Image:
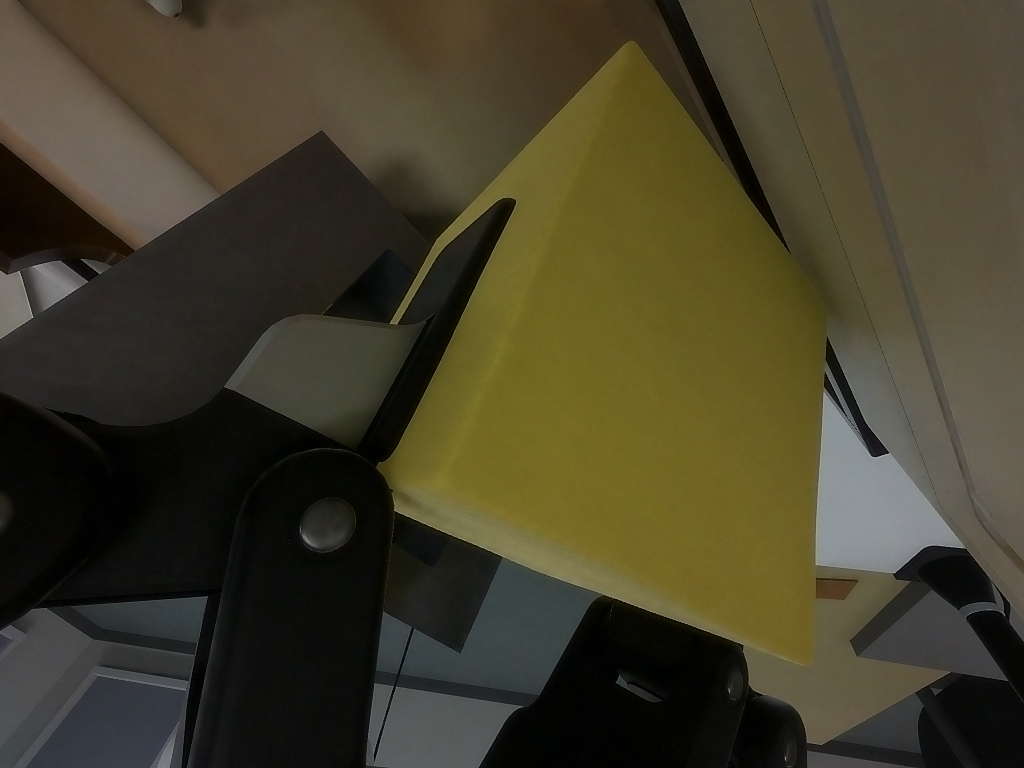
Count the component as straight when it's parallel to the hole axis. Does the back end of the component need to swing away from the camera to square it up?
Yes
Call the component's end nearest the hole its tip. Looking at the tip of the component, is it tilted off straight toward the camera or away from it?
Away
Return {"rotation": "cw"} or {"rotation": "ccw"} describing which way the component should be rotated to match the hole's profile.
{"rotation": "cw"}
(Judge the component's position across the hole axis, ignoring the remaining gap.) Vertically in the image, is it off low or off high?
Low
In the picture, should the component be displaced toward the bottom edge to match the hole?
No
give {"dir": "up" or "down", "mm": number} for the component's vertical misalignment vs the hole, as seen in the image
{"dir": "down", "mm": 6.0}
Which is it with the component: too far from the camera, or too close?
Too far from the camera, 8.8 mm.
